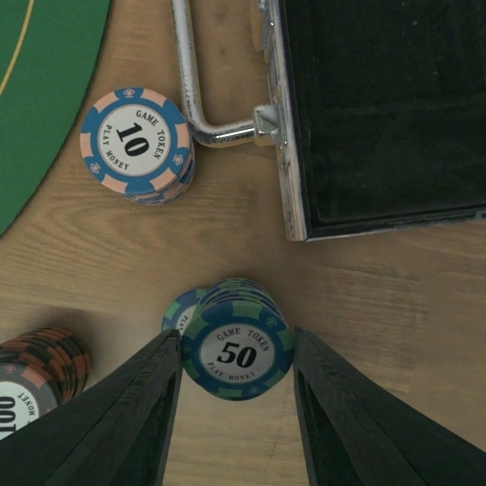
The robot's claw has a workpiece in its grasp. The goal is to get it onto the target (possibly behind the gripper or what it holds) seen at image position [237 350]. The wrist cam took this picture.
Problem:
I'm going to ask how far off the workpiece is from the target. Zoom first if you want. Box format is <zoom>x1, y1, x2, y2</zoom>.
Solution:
<zoom>160, 230, 390, 460</zoom>
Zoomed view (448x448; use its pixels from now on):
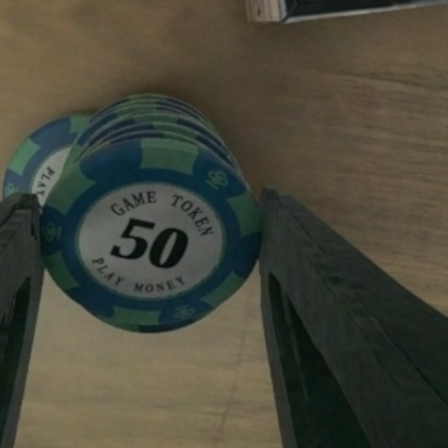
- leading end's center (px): (150,230)
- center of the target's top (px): (151,234)
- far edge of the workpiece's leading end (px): (152,311)
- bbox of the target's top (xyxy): [49, 133, 252, 336]
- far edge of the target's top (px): (152,336)
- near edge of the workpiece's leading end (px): (149,136)
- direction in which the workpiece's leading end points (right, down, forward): [-0.02, -0.34, 0.94]
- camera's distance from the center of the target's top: 10.6 cm
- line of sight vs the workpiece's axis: 42°
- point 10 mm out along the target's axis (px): (151,258)
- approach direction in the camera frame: [-0.03, 0.00, 1.00]
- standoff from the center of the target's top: 7.2 mm
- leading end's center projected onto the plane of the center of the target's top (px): (150,215)
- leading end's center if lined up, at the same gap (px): (151,251)
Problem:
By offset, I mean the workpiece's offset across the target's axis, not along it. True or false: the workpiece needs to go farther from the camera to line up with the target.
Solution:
True
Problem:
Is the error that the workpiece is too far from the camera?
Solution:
No
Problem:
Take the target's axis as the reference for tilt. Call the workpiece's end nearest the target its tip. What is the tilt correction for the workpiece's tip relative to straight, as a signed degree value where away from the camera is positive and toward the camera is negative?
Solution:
+20°
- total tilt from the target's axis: 20°
